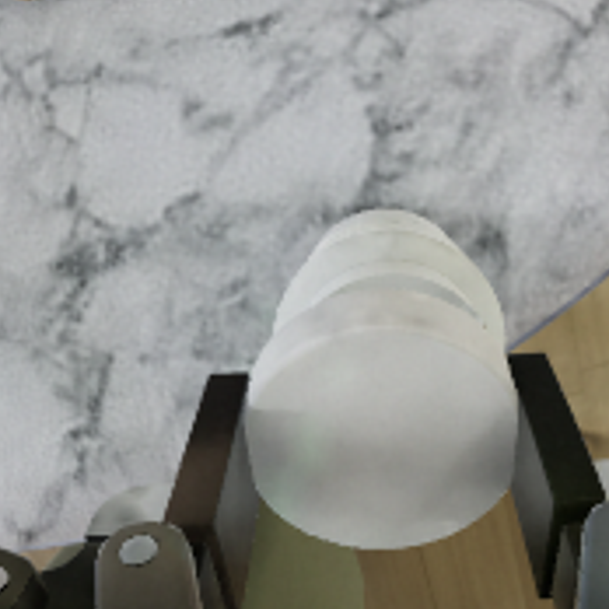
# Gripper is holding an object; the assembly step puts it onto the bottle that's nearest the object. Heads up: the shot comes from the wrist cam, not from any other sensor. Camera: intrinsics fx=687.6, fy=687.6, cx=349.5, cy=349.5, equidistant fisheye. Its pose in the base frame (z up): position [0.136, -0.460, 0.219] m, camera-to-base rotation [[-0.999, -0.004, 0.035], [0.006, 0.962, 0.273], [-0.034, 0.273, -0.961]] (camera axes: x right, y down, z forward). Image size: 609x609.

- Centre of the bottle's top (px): (392, 379)
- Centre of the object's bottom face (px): (381, 408)
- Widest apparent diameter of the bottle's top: 214 px
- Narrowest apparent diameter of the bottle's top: 200 px
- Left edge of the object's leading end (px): (250, 413)
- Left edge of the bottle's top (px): (285, 385)
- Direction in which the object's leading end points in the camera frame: [0.02, -0.52, 0.86]
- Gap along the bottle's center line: 11 mm
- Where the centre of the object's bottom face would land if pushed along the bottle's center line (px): (381, 388)
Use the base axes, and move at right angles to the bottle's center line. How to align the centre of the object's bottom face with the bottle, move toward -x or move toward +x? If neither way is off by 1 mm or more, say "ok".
-x
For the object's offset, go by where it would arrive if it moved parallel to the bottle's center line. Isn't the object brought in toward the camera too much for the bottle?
No
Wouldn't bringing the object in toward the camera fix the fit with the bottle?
Yes
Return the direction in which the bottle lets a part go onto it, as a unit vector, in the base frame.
[0.00, 0.00, -1.00]
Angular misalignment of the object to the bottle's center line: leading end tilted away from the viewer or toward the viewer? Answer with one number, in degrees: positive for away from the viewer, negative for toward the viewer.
-15.2
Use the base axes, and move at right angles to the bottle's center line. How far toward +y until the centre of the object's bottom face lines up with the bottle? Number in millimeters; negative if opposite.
-2
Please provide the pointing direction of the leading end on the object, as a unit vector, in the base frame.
[0.01, -0.26, -0.96]
